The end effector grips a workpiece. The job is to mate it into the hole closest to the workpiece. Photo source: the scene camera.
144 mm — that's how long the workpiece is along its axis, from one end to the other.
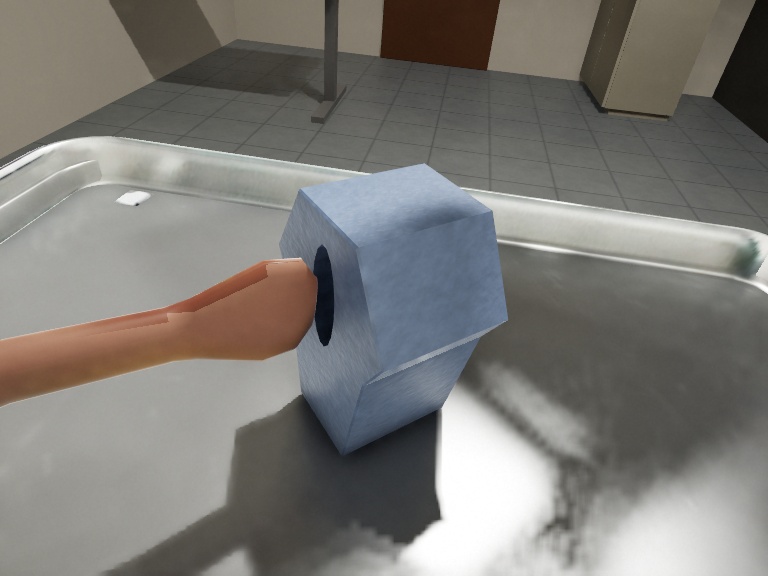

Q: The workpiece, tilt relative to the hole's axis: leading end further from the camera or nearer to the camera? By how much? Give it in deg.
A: further, 3°

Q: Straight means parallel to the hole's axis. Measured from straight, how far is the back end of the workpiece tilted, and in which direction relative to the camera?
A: 3°, toward the camera

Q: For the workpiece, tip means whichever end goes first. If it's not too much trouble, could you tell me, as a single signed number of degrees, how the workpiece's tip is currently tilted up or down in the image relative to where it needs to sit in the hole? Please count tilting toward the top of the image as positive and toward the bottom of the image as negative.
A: -5°

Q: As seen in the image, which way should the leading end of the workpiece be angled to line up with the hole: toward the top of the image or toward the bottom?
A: top

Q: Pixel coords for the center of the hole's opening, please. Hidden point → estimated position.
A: [323, 299]

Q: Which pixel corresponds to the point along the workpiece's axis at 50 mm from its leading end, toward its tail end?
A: [109, 348]

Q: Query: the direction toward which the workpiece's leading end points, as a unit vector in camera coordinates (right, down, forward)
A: [0.83, -0.19, 0.52]

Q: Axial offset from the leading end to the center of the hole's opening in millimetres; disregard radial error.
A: 3.0 mm

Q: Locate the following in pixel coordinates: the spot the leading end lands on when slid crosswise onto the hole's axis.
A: [313, 302]

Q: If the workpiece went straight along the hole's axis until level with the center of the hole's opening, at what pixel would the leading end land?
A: [323, 299]

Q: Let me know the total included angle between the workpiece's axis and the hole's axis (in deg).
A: 6°
